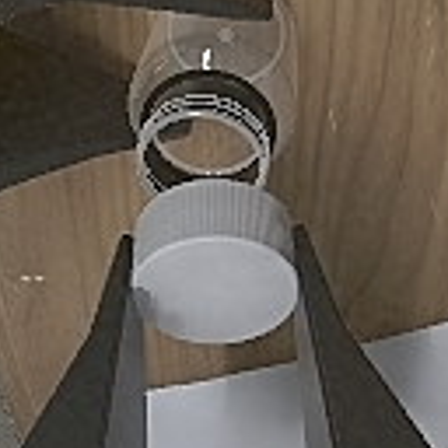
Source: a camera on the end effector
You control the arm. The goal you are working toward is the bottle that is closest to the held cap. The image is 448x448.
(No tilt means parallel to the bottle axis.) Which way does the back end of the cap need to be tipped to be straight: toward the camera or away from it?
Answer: The back end needs to be tipped toward the camera.
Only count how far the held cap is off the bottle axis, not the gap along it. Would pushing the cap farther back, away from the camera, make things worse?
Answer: Yes
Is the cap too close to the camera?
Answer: No.
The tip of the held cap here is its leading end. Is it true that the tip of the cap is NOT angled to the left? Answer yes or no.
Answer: no
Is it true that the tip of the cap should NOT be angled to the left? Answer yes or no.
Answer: yes
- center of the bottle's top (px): [200, 168]
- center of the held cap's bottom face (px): [210, 234]
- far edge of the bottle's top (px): [192, 218]
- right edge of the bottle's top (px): [266, 179]
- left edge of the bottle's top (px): [134, 156]
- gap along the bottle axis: 17 mm
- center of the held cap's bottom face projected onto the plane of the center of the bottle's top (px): [217, 189]
